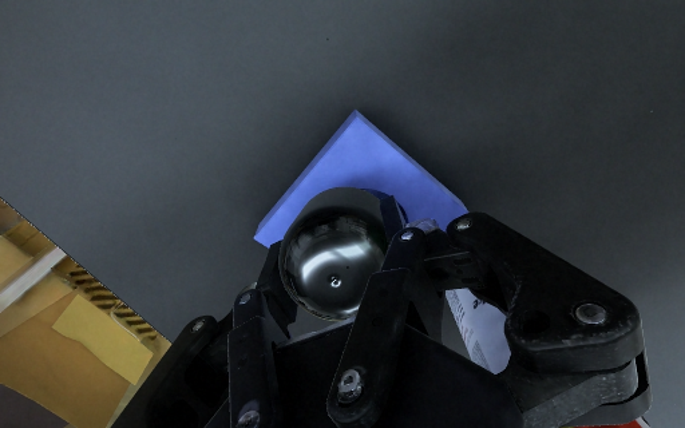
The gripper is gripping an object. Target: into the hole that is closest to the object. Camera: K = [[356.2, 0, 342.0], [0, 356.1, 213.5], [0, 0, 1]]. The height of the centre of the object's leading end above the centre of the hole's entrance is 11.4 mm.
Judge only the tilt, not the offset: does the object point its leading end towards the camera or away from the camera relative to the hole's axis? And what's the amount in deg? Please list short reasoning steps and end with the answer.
If it were straight, the object would be seen about 32° from end-on
It's seen about 20° from end-on
Its rear end leans 32 - 20 = 12° towards the camera, so its leading end points away from the camera
=> 12° away
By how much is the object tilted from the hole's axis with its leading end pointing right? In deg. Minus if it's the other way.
5
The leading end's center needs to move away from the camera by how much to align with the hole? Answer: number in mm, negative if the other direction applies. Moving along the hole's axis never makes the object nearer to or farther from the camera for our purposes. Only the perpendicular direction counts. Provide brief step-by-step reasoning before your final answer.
Leading end at [345, 236], hole at [360, 232]
Gap along the axis ≈ 11.4 mm
Pushed straight in, it lands at [345, 225]
Its miss has a component of 8.9 px towards the camera
Scale that way ≈ 1.55 px/mm
Offset = 8.9 / 1.55 = 5.7 mm
=> 5.7
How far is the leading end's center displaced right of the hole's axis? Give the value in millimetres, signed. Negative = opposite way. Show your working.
Leading end at [345, 236], hole at [360, 232]
Gap along the axis ≈ 11.4 mm
Pushed straight in, it lands at [345, 225]
Its miss has a component of 15.2 px left
Scale that way ≈ 1.8 px/mm
Offset = 15.2 / 1.8 = 8.4 mm
=> -8.4
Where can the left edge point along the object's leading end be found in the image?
[296, 238]
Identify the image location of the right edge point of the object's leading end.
[396, 233]
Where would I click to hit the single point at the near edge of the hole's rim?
[357, 188]
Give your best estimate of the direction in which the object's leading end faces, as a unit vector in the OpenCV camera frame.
[0.09, -0.27, 0.96]
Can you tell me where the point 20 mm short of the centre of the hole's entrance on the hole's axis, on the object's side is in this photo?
[363, 253]
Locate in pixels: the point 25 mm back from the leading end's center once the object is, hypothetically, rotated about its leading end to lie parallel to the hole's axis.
[346, 264]
